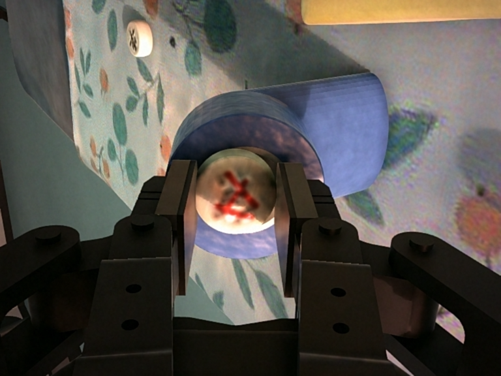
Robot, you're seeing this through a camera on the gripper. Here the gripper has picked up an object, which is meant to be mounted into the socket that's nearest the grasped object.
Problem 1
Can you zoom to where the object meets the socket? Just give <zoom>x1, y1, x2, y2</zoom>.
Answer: <zoom>140, 60, 360, 280</zoom>
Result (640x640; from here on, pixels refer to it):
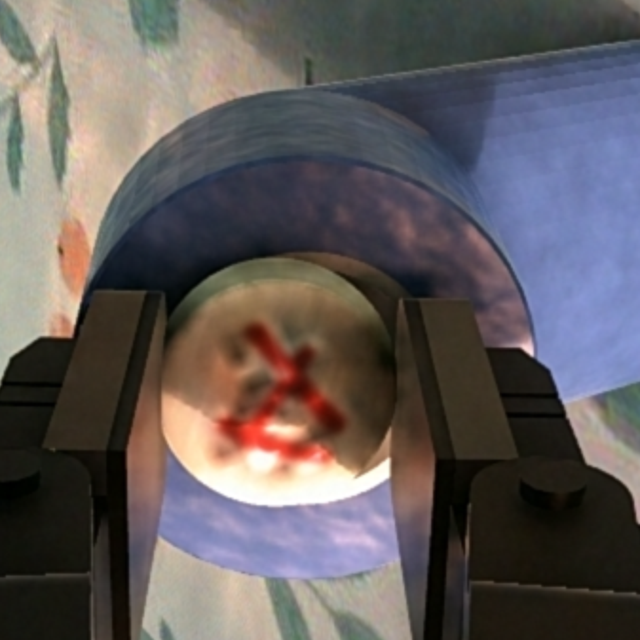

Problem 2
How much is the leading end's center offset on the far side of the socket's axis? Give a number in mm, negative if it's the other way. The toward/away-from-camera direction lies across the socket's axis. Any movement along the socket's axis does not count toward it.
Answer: -4

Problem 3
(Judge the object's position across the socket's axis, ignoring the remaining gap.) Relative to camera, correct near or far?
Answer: Far

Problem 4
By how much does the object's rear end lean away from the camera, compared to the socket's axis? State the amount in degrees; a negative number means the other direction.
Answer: -7

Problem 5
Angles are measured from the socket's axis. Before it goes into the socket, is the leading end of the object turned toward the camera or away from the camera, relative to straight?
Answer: away

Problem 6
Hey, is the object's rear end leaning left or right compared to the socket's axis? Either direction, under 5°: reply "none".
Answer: none

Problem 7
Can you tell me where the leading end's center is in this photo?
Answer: x=275, y=366

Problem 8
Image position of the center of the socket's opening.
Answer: x=305, y=382

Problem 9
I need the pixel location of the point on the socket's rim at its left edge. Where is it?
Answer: x=183, y=390

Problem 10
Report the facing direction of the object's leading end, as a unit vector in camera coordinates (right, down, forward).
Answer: [-0.03, -0.31, 0.95]

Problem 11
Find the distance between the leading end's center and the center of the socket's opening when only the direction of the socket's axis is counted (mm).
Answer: 3

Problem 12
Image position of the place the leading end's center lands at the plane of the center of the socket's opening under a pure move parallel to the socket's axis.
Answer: x=274, y=353

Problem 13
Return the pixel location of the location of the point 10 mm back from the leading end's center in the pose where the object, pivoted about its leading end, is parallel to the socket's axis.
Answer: x=277, y=408
